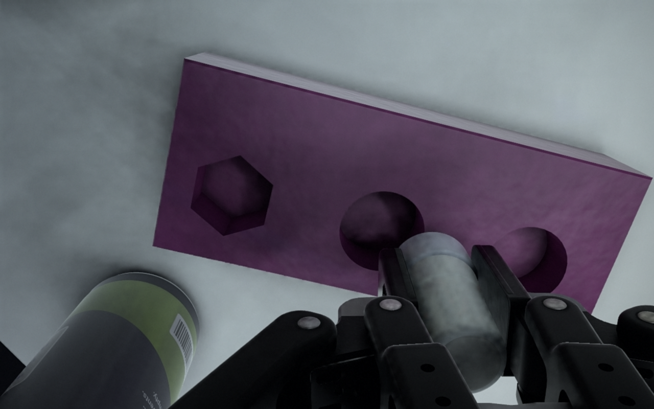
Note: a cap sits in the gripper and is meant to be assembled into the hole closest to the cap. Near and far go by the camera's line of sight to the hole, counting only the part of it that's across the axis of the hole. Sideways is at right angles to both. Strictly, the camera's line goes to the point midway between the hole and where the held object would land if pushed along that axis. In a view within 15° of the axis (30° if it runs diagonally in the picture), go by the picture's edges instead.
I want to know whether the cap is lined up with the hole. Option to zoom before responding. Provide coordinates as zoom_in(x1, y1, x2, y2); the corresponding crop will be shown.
zoom_in(280, 109, 580, 409)
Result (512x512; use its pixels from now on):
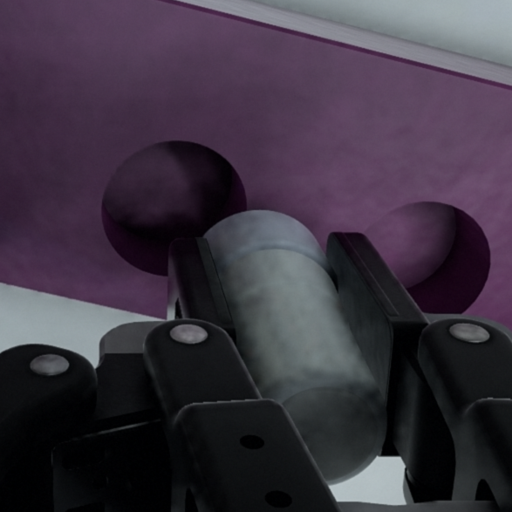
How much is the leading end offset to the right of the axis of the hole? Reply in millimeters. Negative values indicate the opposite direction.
10.6
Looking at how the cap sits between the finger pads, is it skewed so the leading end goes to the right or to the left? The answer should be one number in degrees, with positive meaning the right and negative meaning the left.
0
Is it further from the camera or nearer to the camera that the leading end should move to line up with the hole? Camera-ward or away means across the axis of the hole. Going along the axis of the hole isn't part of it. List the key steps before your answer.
Leading end at [255, 271], hole at [174, 210]
Gap along the axis ≈ 13.9 mm
Pushed straight in, it lands at [242, 242]
Its miss has a component of 52.6 px further from the camera
Scale that way ≈ 4.66 px/mm
Offset = 52.6 / 4.66 = 11.3 mm
So: Nearer
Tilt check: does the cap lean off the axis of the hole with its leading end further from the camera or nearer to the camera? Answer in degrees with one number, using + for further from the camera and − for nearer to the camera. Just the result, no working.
0
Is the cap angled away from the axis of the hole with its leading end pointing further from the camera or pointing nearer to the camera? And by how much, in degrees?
0°
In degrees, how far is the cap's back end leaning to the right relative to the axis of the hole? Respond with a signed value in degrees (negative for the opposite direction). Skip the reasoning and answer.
-1
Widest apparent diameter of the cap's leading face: 136 px
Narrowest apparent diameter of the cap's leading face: 121 px
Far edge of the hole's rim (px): [196, 272]
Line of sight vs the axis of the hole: 22°
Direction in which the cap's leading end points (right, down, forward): [0.00, -0.32, 0.95]
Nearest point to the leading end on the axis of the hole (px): [181, 237]
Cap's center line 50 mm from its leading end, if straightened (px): [322, 427]
